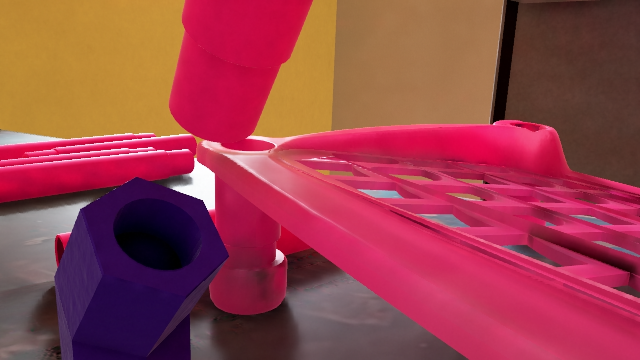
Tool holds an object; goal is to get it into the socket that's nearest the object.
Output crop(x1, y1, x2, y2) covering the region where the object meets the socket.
crop(0, 0, 350, 350)
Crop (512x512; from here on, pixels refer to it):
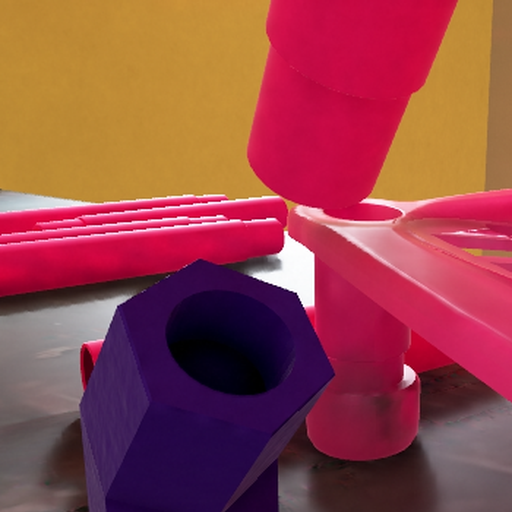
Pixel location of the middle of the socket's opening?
[233, 340]
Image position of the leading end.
[311, 167]
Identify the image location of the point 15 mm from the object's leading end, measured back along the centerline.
[333, 97]
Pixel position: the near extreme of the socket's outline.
[208, 387]
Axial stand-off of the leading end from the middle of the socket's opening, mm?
33 mm
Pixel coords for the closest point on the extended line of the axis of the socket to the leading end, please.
[299, 217]
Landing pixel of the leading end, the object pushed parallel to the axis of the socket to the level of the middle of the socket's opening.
[248, 286]
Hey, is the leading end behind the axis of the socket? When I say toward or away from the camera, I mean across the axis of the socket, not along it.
Yes
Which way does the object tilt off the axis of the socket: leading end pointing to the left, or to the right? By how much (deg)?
7.9° right
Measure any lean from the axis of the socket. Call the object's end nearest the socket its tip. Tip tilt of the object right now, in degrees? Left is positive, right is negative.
-7.9°
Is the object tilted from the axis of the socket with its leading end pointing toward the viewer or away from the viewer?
Away
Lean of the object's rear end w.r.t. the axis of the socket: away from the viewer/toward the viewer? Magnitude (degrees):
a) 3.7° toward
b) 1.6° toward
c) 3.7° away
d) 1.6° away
a
